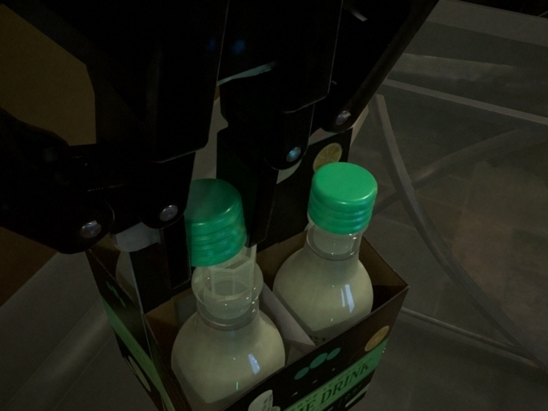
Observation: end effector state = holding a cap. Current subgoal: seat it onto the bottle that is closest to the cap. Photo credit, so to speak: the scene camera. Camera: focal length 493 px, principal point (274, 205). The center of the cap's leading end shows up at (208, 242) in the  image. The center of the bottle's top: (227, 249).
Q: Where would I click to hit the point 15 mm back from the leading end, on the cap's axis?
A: (200, 204)

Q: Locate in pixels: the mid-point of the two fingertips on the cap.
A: (204, 243)

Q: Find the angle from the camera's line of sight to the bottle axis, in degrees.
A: 42°

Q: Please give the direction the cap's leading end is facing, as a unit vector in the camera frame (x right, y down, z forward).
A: [0.08, 0.82, 0.57]

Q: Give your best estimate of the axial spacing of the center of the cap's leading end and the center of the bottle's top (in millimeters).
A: 4 mm

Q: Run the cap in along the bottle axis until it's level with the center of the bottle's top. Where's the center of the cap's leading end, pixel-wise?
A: (208, 249)

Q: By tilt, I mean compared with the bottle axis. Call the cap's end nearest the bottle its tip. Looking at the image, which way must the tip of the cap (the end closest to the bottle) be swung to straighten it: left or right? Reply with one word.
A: left

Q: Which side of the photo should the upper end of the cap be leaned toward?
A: The right.

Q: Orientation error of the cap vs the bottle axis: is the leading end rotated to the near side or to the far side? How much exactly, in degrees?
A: near side, 9°

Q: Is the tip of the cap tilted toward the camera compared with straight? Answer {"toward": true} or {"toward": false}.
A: {"toward": true}
